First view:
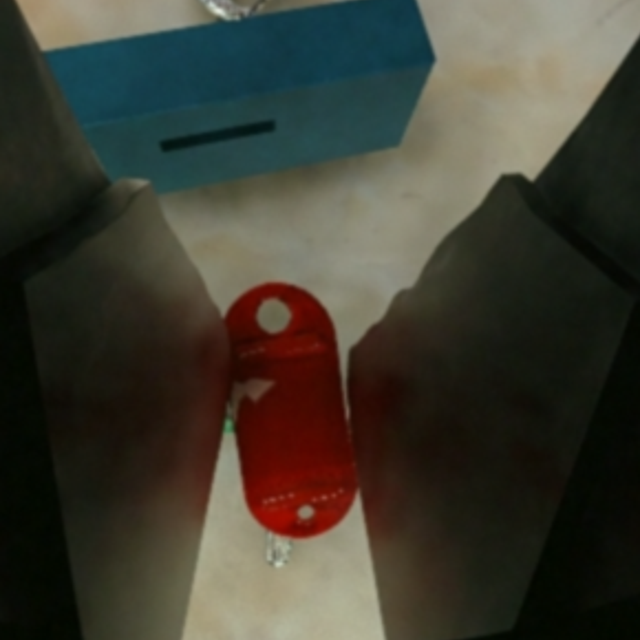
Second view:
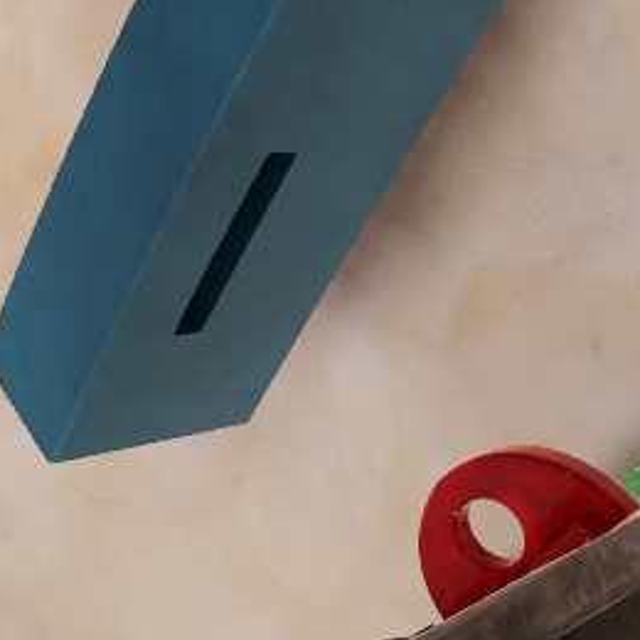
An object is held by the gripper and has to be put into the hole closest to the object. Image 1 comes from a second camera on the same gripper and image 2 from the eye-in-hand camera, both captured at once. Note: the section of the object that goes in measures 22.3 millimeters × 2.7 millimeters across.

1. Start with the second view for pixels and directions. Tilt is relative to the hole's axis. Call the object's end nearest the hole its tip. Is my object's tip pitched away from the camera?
No.
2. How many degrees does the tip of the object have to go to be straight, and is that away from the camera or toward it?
11°, away from the camera
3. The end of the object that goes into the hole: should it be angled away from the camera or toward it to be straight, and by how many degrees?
Away from the camera, 11°
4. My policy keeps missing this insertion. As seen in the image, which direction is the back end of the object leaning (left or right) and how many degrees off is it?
Right, 3 degrees
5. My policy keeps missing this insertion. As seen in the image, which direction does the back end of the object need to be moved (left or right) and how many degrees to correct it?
Left, 3 degrees
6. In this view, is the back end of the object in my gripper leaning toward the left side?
No
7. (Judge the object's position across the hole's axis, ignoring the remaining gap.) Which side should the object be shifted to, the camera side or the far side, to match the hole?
The far side, 2 mm.
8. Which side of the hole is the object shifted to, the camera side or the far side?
The camera side, 2 mm.
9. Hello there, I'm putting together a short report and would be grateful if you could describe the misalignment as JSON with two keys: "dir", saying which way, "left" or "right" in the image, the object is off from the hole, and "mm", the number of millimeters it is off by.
{"dir": "right", "mm": 1}
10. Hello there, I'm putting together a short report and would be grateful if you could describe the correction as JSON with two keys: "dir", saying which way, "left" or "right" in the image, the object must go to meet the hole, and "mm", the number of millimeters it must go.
{"dir": "left", "mm": 1}
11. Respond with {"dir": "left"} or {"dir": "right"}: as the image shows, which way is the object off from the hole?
{"dir": "right"}
